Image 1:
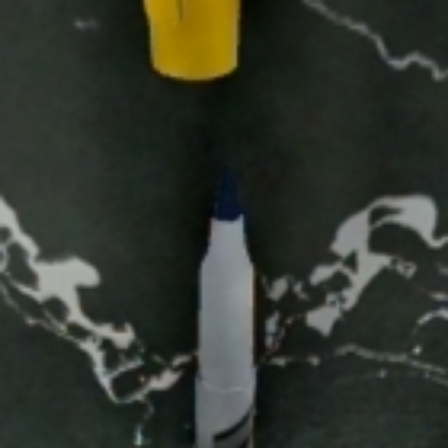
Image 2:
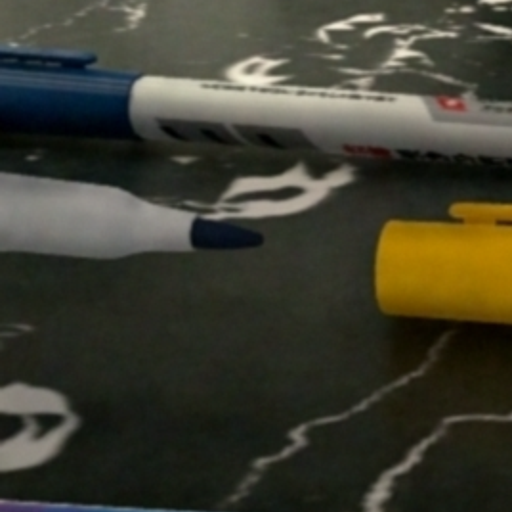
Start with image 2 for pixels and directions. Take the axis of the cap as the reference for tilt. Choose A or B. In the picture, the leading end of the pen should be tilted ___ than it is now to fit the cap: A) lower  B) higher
B
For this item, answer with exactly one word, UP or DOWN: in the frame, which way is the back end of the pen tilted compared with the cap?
UP
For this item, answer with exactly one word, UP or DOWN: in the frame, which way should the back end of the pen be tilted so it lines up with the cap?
DOWN
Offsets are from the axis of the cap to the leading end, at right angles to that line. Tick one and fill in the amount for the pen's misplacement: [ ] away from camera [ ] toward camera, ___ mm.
Toward camera, 5.9 mm
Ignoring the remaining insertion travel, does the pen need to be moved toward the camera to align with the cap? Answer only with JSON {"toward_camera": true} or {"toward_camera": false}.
{"toward_camera": false}
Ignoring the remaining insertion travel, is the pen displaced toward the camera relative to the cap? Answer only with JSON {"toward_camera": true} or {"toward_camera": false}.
{"toward_camera": true}
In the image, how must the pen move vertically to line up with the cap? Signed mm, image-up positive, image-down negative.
-2.2 mm
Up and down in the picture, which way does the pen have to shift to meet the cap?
Down
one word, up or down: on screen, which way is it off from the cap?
up
